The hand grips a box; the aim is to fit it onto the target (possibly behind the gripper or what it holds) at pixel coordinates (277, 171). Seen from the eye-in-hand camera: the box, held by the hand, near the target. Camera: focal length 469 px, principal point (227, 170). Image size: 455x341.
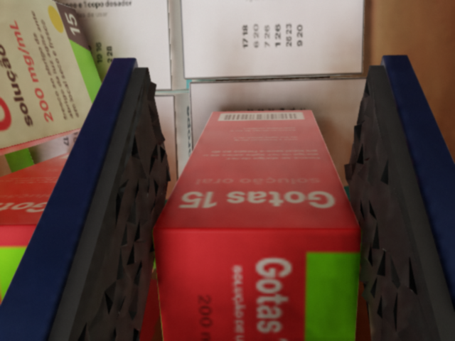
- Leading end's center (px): (262, 166)
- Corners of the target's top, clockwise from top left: (188, 81), (368, 76), (363, 258), (195, 257)
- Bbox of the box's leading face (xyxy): [211, 109, 312, 218]
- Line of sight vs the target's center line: 11 degrees
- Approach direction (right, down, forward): [0.08, -0.19, 0.98]
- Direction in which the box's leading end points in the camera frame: [0.08, -0.33, 0.94]
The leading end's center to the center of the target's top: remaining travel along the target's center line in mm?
Can't tell exactly when looking along the axis: about 0 to 9 mm. A side view would settle it.
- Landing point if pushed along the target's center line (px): (262, 163)
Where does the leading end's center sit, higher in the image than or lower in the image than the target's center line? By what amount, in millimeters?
Higher, 3 mm
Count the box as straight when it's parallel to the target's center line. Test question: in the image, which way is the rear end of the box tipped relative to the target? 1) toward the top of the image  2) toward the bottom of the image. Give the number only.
2
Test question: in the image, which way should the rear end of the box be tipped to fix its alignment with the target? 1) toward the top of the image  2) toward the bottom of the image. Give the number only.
1
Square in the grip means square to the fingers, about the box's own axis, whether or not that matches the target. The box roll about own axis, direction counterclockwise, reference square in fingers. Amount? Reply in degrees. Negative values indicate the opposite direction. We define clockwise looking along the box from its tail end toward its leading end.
+1
